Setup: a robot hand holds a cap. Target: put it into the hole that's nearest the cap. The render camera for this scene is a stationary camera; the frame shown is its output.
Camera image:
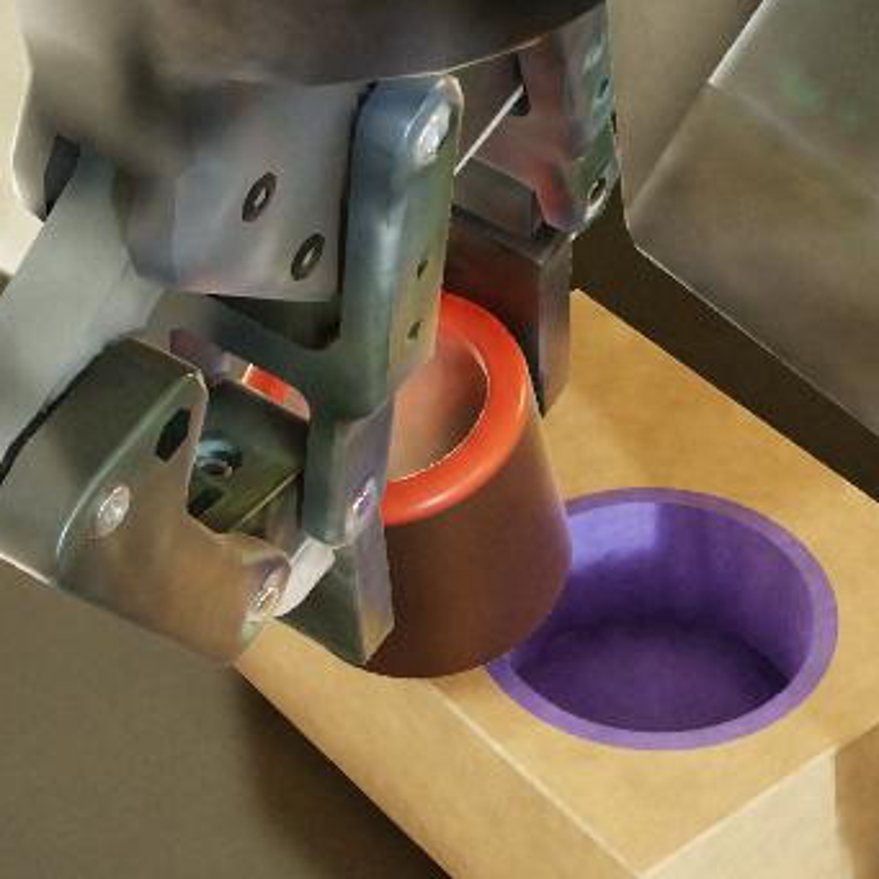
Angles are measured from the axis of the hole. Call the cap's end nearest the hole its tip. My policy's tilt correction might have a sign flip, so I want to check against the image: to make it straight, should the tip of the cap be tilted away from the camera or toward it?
The tip should be tilted toward the camera.

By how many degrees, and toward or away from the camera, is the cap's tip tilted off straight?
10.5 degrees, away from the camera.

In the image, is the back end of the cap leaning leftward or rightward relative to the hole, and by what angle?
Leftward, 7.9°

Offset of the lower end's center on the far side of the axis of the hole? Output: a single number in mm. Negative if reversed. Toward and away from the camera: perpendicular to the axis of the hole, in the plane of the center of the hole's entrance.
5.8

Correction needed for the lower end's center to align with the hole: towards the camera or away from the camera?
towards
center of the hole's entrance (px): (652, 612)
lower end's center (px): (431, 560)
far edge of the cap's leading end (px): (428, 447)
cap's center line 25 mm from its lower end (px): (395, 449)
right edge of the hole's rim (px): (816, 609)
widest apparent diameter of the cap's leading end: 284 px
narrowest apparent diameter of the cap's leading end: 227 px
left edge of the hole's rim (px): (489, 615)
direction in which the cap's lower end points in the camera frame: [0.20, 0.62, 0.76]
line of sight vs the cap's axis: 36.8°
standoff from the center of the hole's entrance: 5.0 mm
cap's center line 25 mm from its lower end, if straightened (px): (422, 421)
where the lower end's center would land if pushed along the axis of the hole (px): (432, 586)
